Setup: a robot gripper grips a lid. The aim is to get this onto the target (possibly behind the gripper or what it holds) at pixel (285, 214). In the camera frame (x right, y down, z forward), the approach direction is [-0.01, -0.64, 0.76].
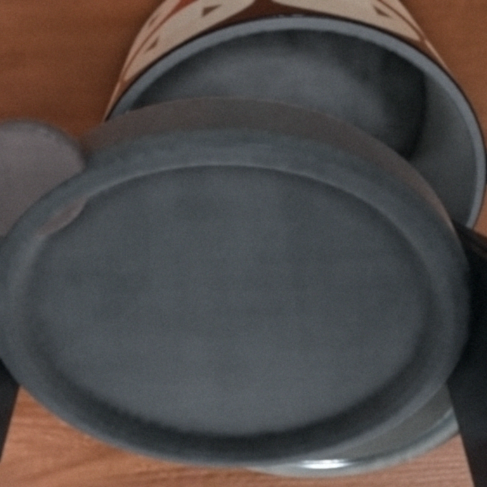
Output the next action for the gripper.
Shift the lid 9.3 mm to the right and 6.6 mm nearer to the camera. Then push it straight on.
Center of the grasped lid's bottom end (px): [229, 300]
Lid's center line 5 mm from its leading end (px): [228, 324]
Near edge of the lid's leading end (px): [211, 93]
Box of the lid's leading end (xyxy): [4, 95, 455, 423]
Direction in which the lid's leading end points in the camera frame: [0.01, -0.64, 0.77]
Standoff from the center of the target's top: 12.1 mm
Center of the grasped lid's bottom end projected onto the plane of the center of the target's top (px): [230, 248]
